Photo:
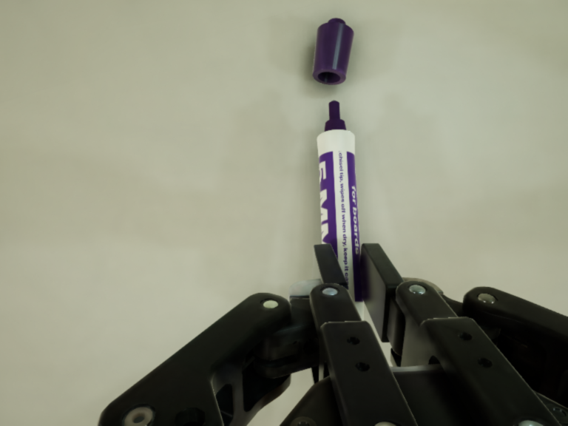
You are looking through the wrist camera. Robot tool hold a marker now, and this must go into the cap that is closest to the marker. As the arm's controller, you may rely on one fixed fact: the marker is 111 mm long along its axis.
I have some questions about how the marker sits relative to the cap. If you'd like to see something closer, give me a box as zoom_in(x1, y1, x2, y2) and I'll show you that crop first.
zoom_in(280, 50, 430, 200)
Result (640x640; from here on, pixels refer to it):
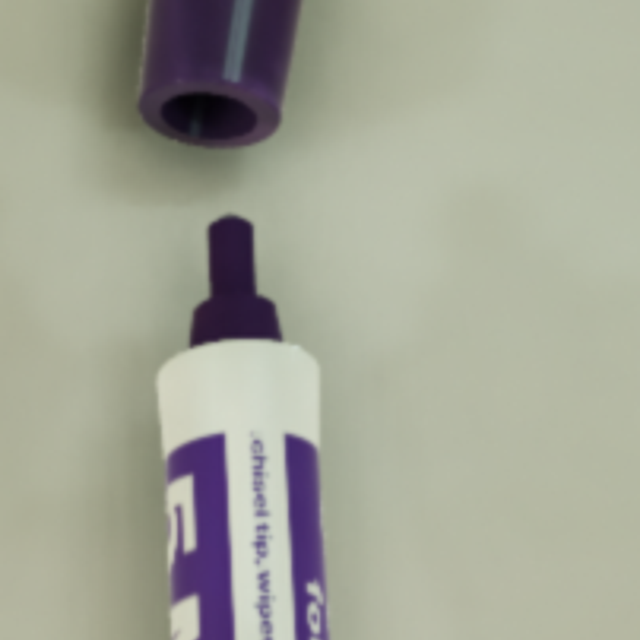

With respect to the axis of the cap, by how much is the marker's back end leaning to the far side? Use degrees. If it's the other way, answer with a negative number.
-6

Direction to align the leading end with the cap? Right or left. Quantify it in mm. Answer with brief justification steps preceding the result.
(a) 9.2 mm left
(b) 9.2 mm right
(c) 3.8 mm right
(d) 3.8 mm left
Leading end at [229, 212], cap at [208, 116]
Gap along the axis ≈ 14.5 mm
Pushed straight in, it lands at [246, 88]
Its miss has a component of 33.8 px right
Scale that way ≈ 8.9 px/mm
Offset = 33.8 / 8.9 = 3.8 mm
=> d

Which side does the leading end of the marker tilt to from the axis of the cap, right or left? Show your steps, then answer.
Leading end at [229, 212]
30 mm back along its center line: [241, 468]
If it were straight, that would be at [191, 476]
The difference has a component of 47.7 px right
At about 9.46 px/mm, that's 47.7 / 9.46 = 5.0 mm
Its back end leans asin(5.0 / 30) = 10° that way, so its leading end points left
=> left

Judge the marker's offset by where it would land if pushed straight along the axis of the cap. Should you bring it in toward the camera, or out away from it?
Out away from it

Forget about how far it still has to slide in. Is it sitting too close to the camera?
Yes
